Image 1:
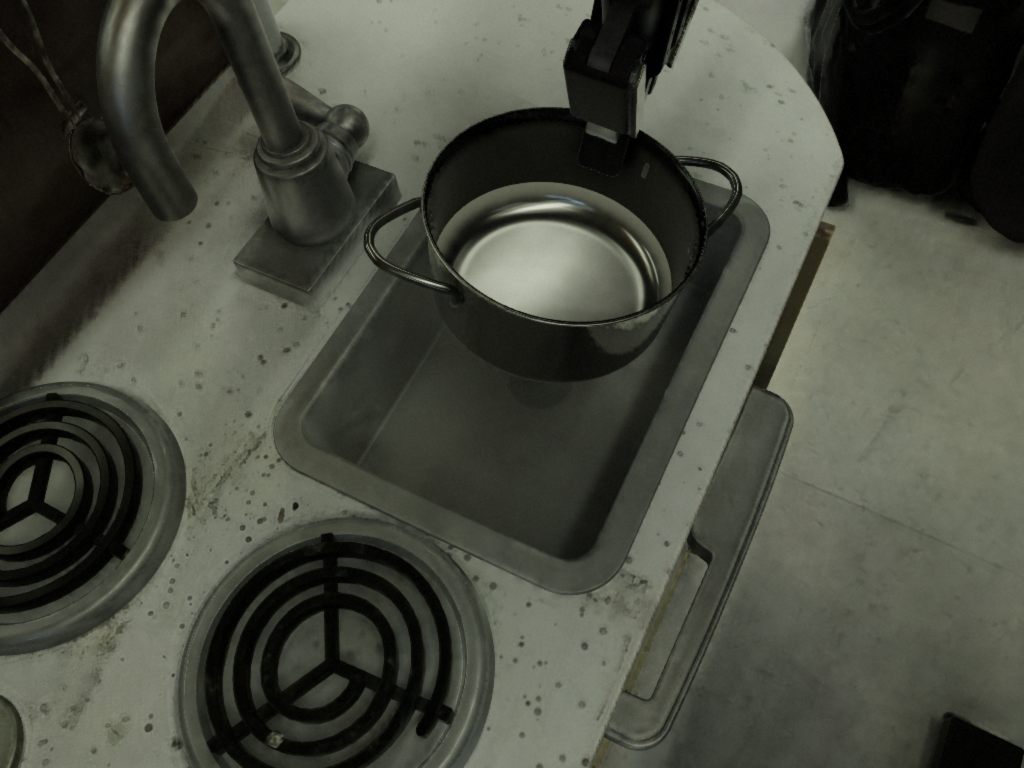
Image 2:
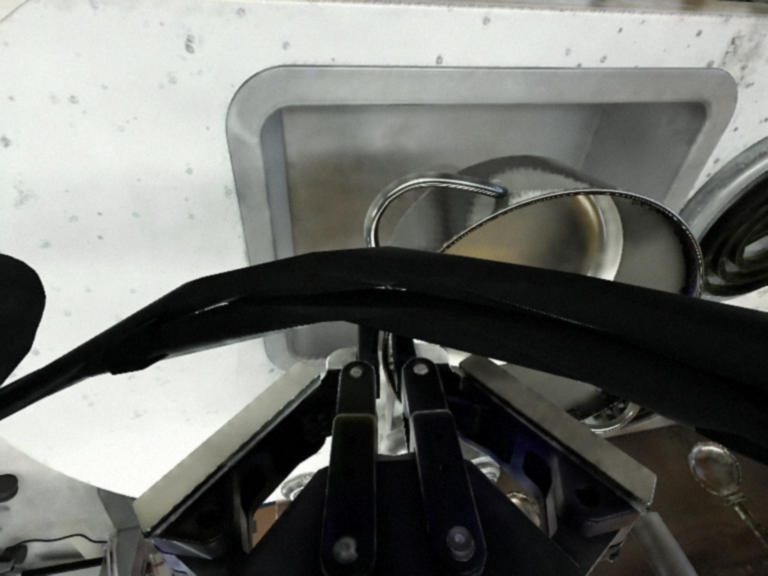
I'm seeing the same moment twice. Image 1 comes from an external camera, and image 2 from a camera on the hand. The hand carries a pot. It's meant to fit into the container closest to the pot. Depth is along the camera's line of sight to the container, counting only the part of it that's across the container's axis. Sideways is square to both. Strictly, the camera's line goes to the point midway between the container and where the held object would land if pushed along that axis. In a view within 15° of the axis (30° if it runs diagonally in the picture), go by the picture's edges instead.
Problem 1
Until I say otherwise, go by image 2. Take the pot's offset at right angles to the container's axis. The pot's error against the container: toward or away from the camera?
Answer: Toward
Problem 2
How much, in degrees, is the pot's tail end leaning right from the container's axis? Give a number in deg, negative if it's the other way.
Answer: -1
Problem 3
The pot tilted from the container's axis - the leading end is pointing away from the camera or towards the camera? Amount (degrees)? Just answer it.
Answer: 8° away
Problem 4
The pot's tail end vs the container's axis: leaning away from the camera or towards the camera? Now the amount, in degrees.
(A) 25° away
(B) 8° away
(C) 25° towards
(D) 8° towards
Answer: D
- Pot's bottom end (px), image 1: (549, 290)
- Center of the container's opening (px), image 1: (534, 318)
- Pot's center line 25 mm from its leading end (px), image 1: (555, 258)
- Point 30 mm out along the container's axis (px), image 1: (532, 284)
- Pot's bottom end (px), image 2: (492, 262)
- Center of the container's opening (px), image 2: (478, 247)
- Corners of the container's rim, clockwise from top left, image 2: (254, 106), (718, 100), (599, 323), (289, 364)
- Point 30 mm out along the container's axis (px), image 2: (500, 280)
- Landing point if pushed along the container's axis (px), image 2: (474, 237)
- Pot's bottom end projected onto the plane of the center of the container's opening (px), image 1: (549, 317)
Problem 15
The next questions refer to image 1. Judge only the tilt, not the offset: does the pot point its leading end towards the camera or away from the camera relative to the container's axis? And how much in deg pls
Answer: 2° towards
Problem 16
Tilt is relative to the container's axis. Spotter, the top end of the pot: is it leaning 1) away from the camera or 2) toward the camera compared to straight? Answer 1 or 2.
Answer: 1
